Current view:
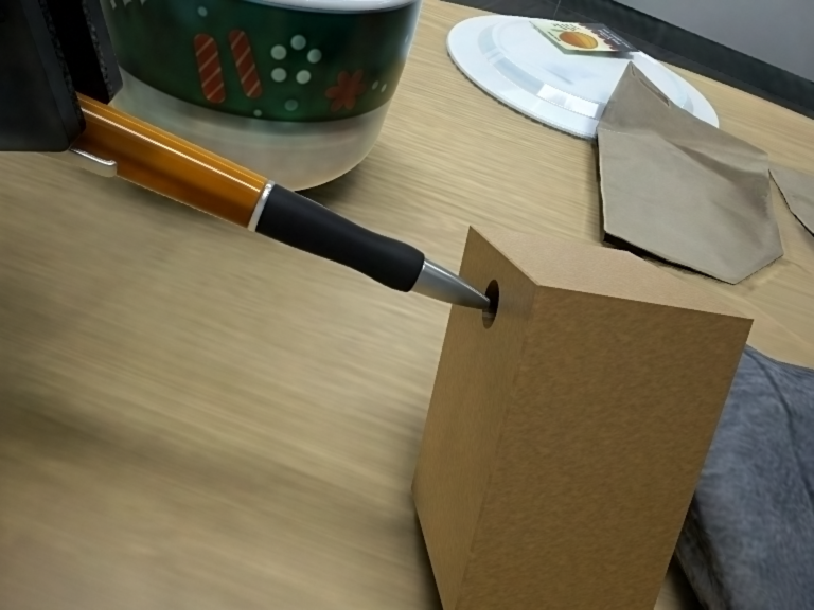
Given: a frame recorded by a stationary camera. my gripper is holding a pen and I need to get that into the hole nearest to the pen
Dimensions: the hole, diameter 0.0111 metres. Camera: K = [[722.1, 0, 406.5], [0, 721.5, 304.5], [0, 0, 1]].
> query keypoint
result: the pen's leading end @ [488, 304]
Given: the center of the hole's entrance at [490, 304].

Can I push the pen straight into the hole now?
Not yet. Tilt the pen's back end 14° toward the bottom of the picture, pivoting on its leading end. Then push it straight in.

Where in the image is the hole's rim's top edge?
[494, 279]

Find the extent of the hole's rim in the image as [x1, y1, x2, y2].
[482, 279, 499, 329]

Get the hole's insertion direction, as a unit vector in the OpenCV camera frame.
[0.97, 0.14, 0.19]

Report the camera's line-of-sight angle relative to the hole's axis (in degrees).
73°

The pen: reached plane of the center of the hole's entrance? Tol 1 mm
Yes

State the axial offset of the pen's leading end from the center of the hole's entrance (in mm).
0.4 mm

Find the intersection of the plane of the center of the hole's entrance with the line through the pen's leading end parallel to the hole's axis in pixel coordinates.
[490, 305]

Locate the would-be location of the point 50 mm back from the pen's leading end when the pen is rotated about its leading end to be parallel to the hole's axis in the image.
[256, 269]
